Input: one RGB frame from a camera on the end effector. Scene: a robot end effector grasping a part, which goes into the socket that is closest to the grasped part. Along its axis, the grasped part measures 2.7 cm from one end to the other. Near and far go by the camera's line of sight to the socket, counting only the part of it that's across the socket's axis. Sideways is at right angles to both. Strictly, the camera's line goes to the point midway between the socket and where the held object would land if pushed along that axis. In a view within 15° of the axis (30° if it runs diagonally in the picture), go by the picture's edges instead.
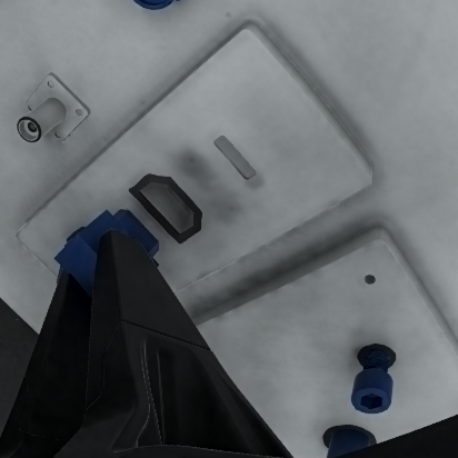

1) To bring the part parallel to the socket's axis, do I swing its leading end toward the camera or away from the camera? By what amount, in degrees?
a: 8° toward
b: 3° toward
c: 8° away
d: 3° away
a
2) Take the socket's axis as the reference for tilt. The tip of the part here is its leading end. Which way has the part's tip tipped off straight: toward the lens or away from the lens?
Away from the lens, by 8°.
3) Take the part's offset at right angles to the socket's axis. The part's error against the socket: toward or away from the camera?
Away
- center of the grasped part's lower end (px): [136, 233]
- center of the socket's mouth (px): [169, 206]
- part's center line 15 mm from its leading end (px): [113, 255]
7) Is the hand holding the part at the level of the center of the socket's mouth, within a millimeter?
no
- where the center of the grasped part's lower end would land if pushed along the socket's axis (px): [146, 217]
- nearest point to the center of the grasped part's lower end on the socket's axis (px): [159, 222]
